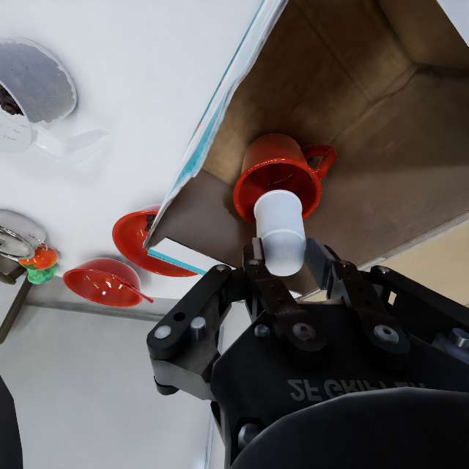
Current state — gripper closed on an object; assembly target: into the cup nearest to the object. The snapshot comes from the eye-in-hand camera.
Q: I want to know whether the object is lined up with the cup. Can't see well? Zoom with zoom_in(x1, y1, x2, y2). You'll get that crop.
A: zoom_in(210, 120, 400, 310)
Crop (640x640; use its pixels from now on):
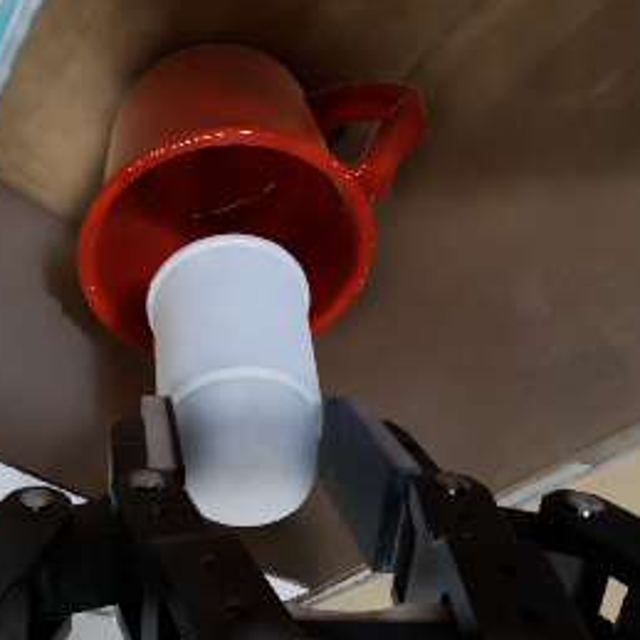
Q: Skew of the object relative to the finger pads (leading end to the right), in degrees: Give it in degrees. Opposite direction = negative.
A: 4
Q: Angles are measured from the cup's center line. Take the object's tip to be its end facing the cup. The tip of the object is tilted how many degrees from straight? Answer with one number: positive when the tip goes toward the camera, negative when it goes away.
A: -5°
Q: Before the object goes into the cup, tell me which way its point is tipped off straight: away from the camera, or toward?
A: Away
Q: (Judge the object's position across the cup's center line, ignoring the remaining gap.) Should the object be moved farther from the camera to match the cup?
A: Yes
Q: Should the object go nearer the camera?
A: No
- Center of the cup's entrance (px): (221, 266)
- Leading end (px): (226, 300)
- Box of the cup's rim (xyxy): [89, 144, 360, 360]
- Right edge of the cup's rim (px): (361, 249)
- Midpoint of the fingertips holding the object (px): (244, 432)
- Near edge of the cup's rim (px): (210, 146)
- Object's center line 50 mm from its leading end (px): (239, 423)
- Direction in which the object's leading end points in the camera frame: [0.08, -0.67, 0.74]
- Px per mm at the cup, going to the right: 3.3
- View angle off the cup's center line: 38°
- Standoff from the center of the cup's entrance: 20.1 mm
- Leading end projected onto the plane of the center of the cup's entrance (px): (222, 258)
